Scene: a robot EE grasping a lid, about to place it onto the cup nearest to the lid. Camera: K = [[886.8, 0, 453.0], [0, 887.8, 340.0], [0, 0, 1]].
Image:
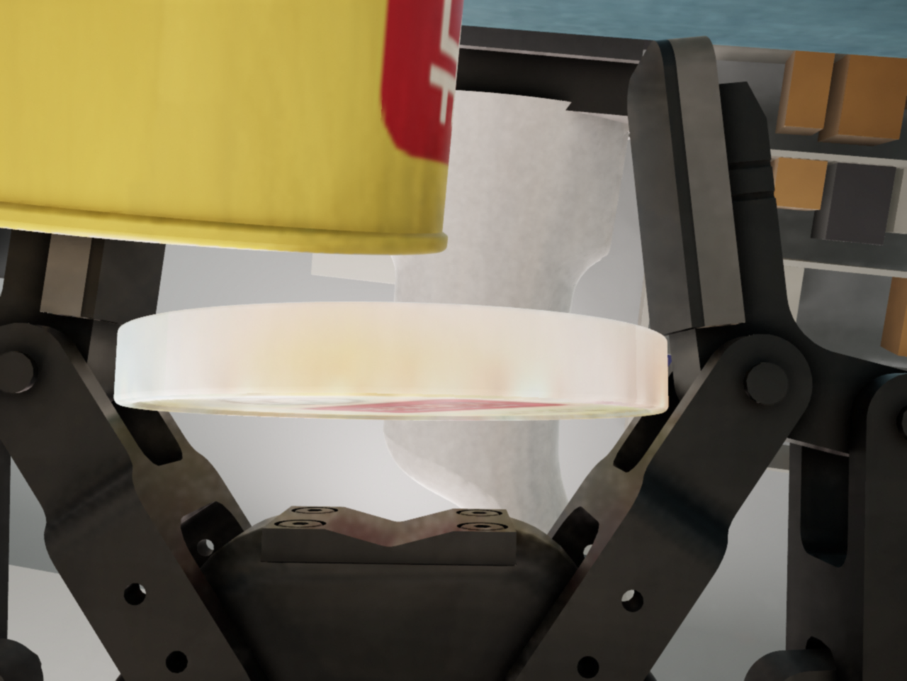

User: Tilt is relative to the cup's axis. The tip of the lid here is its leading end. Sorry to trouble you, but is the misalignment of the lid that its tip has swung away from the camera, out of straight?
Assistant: Yes

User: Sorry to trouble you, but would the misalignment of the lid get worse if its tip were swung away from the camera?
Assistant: Yes

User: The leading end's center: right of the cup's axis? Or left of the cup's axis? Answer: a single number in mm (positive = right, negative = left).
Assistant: 27.9
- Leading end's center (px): (397, 344)
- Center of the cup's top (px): (191, 227)
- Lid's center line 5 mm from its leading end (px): (396, 381)
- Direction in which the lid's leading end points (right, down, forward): [0.01, -0.99, 0.12]
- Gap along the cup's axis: 13.2 mm
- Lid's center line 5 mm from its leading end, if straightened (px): (394, 380)
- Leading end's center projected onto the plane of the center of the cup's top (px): (406, 247)
